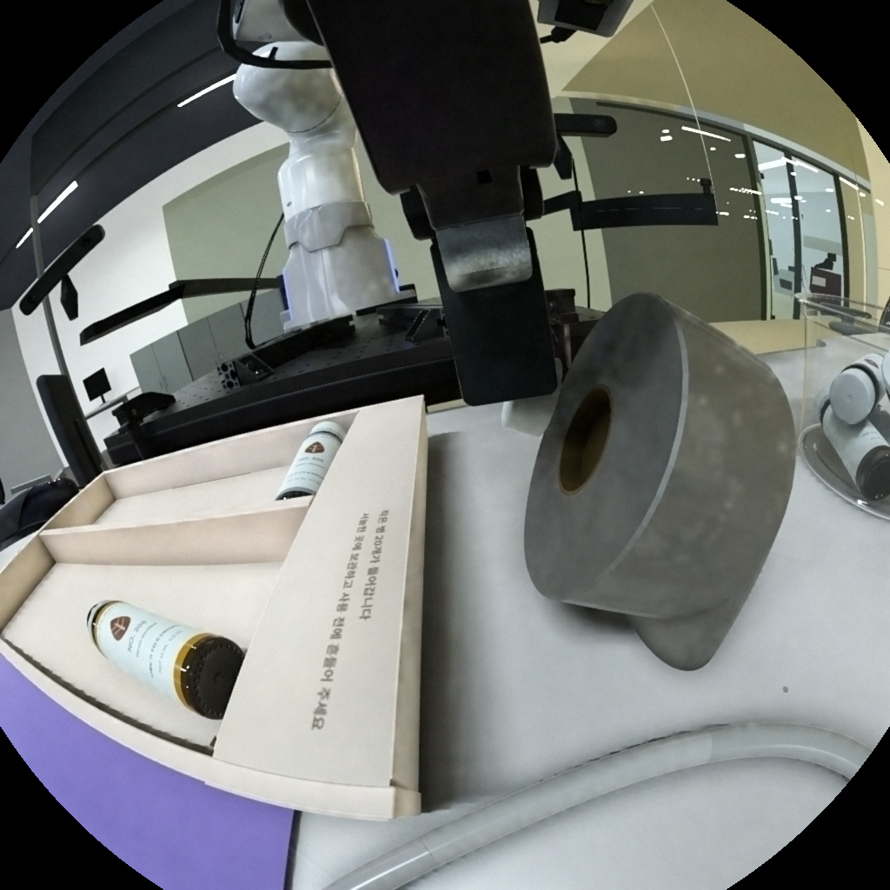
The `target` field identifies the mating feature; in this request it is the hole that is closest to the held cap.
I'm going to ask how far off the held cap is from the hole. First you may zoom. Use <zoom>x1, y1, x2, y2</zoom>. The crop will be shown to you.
<zoom>440, 320, 660, 540</zoom>
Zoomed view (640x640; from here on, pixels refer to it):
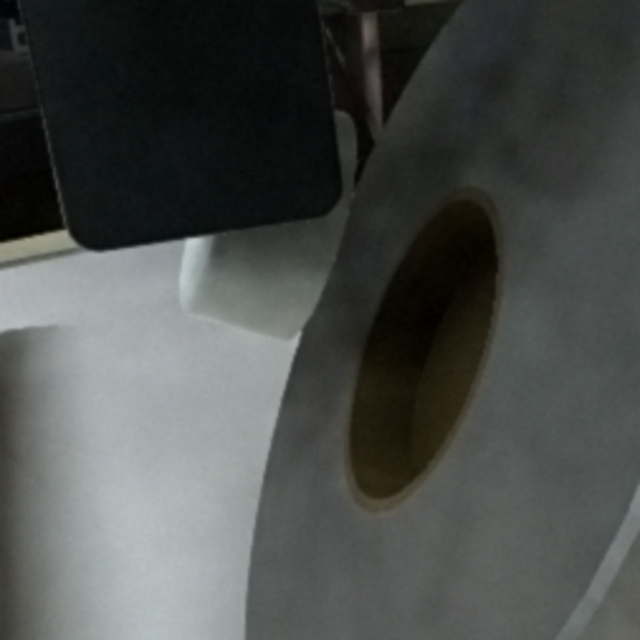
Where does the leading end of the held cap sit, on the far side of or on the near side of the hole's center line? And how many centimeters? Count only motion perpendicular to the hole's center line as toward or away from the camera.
Far side, 1.7 cm
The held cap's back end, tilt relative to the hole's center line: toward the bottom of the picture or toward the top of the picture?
Down
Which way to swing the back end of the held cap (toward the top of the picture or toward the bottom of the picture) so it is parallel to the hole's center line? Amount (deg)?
Up, 3°
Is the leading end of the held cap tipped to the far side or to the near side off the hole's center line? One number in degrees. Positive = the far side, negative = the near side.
-1
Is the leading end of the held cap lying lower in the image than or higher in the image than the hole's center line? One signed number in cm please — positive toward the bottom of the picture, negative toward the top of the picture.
-0.7
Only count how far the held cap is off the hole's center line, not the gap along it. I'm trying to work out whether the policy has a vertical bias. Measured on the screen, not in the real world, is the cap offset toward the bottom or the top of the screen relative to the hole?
Top
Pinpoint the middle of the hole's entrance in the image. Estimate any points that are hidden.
[416, 347]
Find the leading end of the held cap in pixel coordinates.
[313, 227]
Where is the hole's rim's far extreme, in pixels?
[372, 325]
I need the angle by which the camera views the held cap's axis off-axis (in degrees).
77°
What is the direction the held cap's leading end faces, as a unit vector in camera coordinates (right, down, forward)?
[0.97, 0.25, -0.01]
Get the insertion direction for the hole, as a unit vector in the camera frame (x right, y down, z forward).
[0.95, 0.30, 0.01]
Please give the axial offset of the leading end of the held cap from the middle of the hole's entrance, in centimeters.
0.7 cm
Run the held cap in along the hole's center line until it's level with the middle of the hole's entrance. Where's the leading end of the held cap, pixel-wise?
[381, 252]
